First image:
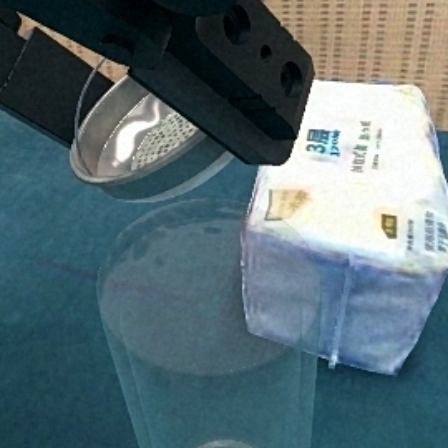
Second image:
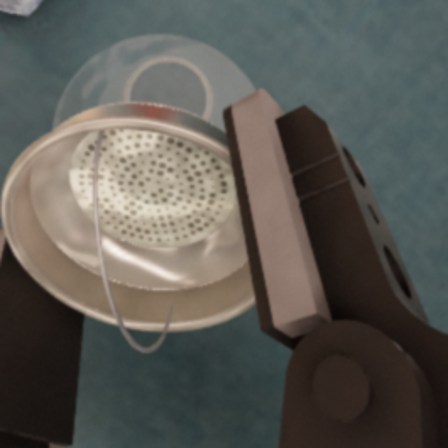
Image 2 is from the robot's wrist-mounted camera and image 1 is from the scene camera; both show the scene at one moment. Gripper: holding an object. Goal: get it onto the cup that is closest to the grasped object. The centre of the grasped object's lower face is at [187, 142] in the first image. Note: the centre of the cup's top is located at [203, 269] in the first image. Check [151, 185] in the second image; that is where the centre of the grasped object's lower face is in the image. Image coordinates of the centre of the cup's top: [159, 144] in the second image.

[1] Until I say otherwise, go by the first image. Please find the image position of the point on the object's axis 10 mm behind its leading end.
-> [165, 114]

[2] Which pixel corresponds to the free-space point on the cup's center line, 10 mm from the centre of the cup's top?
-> [201, 246]

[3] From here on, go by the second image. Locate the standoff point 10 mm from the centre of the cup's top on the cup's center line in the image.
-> [158, 151]

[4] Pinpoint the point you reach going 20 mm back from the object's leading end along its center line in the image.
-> [133, 263]

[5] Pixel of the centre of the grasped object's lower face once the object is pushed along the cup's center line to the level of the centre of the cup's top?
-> [158, 146]

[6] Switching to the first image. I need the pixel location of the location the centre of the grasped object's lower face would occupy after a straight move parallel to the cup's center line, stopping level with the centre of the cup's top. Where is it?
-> [202, 269]

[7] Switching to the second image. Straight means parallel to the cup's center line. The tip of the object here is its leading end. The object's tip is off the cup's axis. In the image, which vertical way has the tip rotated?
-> Up

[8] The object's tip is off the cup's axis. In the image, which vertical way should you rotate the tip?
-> Down

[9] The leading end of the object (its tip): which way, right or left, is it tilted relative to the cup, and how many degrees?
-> Right, 6.2°

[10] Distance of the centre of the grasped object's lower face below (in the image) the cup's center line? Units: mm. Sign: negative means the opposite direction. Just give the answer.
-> +0.5

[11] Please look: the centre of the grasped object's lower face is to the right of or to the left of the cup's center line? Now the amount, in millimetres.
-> 0.2 mm left
